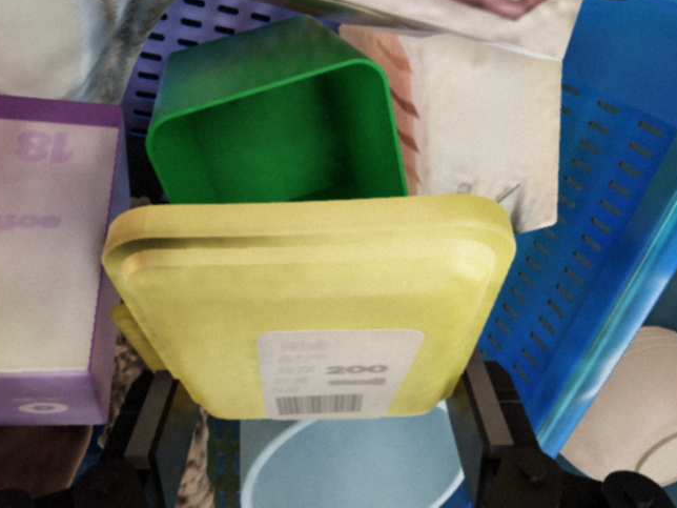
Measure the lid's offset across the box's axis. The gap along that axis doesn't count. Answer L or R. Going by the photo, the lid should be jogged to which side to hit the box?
R

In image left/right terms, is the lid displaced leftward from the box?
Yes

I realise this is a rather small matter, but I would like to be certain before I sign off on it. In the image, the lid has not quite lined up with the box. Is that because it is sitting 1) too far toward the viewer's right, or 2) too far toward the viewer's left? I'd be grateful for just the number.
2

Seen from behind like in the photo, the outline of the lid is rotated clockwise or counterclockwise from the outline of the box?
clockwise

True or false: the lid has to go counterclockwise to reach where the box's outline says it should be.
True.

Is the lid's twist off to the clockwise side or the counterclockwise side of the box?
clockwise

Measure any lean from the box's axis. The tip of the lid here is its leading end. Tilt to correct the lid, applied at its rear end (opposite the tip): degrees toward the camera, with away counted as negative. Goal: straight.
20°

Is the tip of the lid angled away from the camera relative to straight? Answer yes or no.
no

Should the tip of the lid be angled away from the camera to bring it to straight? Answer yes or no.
yes

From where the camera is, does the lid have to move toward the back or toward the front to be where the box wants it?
back

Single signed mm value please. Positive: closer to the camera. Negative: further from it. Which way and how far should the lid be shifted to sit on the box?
-3

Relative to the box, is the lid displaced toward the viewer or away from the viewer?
Toward the viewer

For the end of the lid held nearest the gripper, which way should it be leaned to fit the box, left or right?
right

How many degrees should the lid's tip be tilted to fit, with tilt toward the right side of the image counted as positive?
-17°

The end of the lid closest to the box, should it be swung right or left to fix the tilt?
It should be swung left.
